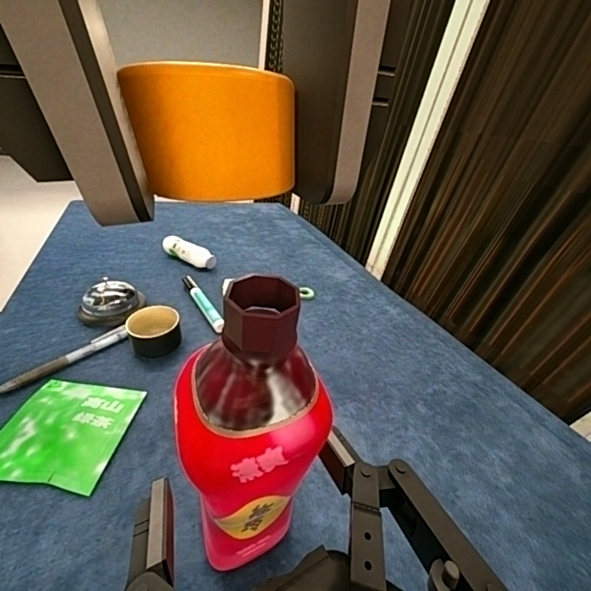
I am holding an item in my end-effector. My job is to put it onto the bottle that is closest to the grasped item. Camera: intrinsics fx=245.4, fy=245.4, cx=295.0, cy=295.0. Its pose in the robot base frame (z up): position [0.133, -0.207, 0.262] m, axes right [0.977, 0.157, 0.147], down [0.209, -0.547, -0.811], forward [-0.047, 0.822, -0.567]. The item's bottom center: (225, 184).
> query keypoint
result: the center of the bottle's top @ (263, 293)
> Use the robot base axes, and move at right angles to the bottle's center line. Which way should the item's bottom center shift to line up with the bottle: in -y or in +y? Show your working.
Move right ≈ 10.8 mm, along [0.96, 0.29, 0.00]
Move away from the camera ≈ 4.1 mm, along [-0.29, 0.96, 0.00]
y: 10.8 × 0.29 + 4.1 × 0.96 = 7.1 mm
Answer: +y
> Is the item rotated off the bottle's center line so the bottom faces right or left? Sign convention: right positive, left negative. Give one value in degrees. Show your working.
Bottom at (225, 184)
10 mm back along its center line: (218, 130)
If it were straight, that would be at (224, 130)
The difference has a component of 6.9 px left
At about 5.34 px/mm, that's 6.9 / 5.34 = 1.3 mm
Its tail end leans asin(1.3 / 10) = 7° that way, so its bottom points right
Answer: +7
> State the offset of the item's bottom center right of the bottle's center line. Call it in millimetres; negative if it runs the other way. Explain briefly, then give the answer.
Bottom at (225, 184), bottle at (263, 293)
Gap along the axis ≈ 31.6 mm
Pushed straight on, it lands at (227, 299)
Its miss has a component of 36.3 px left
Scale that way ≈ 3.35 px/mm
Offset = 36.3 / 3.35 = 10.8 mm
Answer: -10.8
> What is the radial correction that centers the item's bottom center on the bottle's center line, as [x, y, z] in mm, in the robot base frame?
[9.2, 7.1, 0.0]
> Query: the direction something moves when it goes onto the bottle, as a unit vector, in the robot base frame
[0.00, 0.00, -1.00]
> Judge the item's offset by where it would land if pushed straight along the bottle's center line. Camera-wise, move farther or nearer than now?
Farther
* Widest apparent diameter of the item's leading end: 145 px
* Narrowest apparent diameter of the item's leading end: 29 px
